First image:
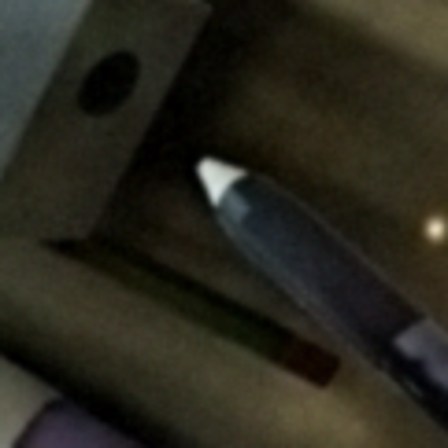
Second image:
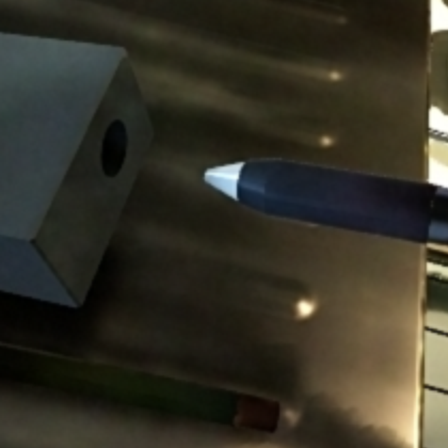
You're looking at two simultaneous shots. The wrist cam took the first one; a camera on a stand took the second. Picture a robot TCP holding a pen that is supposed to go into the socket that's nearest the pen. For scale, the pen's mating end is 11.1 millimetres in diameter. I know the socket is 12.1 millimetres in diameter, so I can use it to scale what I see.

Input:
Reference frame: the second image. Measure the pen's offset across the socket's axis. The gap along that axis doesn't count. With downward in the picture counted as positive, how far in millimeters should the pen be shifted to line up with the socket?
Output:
-2 mm
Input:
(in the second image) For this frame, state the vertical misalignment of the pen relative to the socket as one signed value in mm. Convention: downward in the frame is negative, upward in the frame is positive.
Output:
-2 mm
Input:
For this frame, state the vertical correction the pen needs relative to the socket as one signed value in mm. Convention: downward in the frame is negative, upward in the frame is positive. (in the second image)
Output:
+2 mm
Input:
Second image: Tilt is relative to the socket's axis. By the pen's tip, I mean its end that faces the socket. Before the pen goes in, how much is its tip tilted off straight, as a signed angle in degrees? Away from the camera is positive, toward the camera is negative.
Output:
+4.5°
